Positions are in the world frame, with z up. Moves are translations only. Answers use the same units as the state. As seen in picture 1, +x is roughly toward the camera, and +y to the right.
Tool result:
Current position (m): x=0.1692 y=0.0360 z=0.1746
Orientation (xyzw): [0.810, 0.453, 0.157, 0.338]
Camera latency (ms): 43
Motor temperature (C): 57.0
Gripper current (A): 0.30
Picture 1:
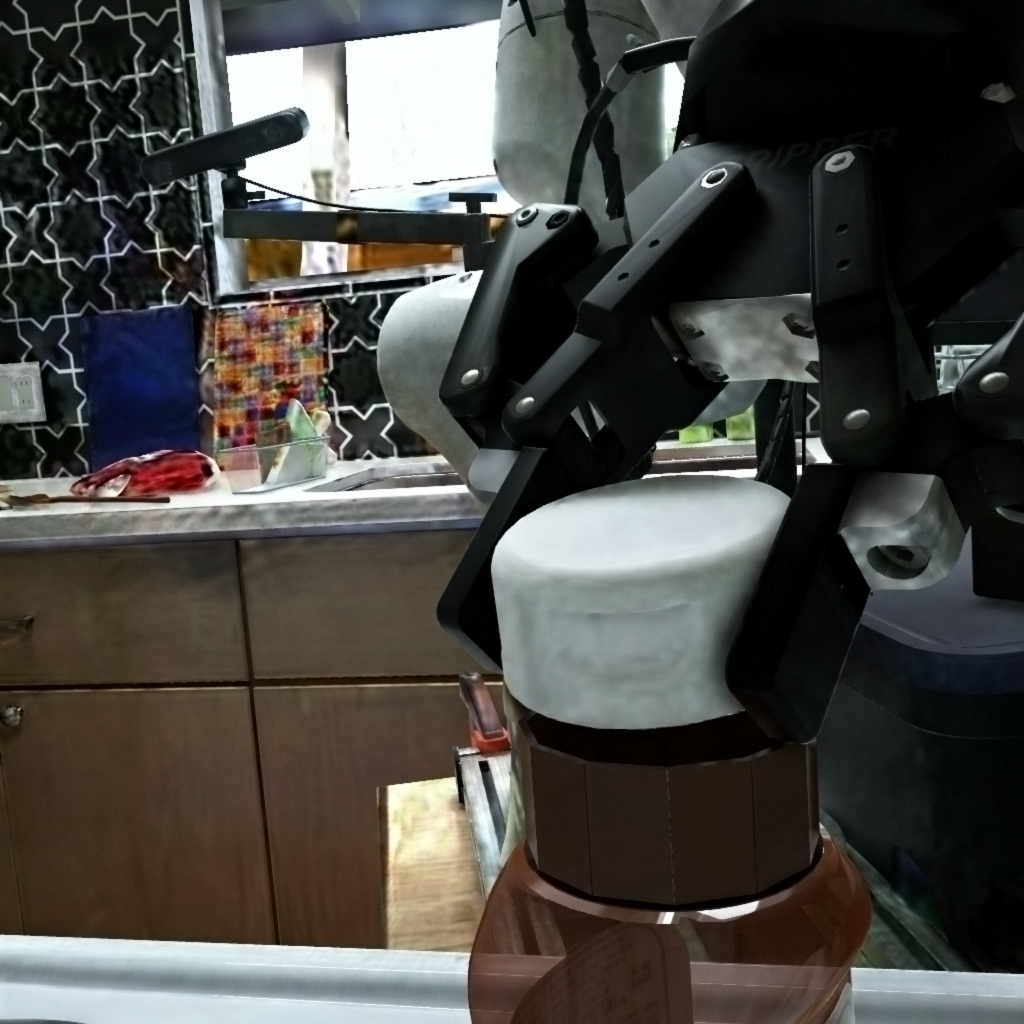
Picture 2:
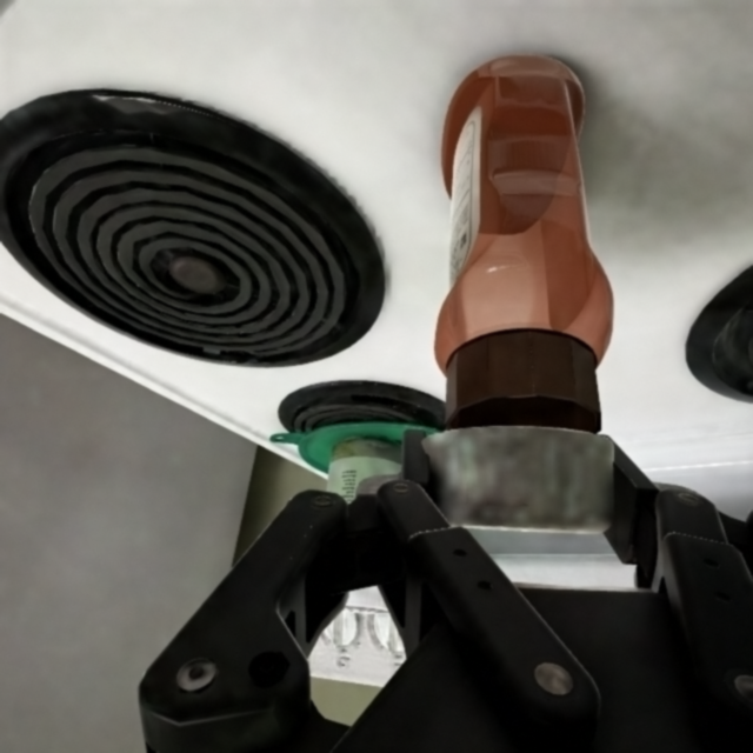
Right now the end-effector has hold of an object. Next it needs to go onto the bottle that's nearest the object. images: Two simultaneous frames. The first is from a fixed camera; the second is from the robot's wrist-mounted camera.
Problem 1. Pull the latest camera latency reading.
43 ms
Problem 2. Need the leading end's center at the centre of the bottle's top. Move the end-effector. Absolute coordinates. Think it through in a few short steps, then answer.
Now at x=0.1692 y=0.0360 z=0.1746
Move by x=0.0083 y=0.0000 z=-0.0089
x: 0.1692 + 0.0083 = 0.1775
y: 0.0360 + 0.0000 = 0.0360
z: 0.1746 - 0.0089 = 0.1657
=> x=0.1775 y=0.0360 z=0.1657
